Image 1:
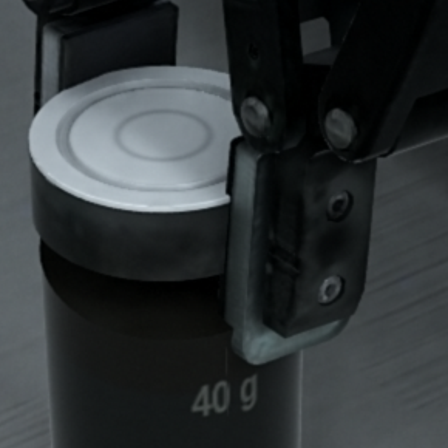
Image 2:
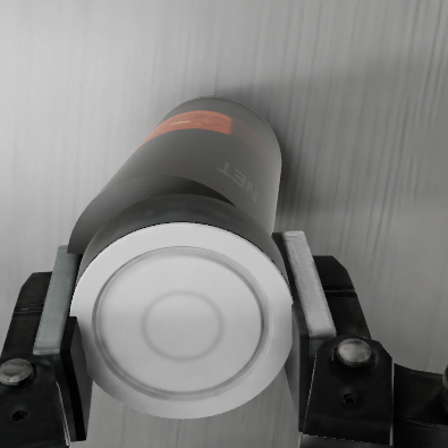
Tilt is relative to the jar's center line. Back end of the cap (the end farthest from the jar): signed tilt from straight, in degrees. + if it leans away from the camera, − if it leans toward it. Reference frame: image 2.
3°
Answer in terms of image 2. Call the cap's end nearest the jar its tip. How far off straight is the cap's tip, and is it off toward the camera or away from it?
3°, toward the camera
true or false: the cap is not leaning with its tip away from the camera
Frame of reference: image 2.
true
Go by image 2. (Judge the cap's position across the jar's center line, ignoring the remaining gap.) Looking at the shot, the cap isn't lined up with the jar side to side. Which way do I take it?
Left
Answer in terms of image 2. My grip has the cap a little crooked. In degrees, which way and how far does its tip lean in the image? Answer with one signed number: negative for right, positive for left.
10°
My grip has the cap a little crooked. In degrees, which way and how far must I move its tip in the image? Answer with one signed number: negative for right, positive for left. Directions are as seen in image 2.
-10°
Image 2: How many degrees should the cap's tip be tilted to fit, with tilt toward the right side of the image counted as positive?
10°
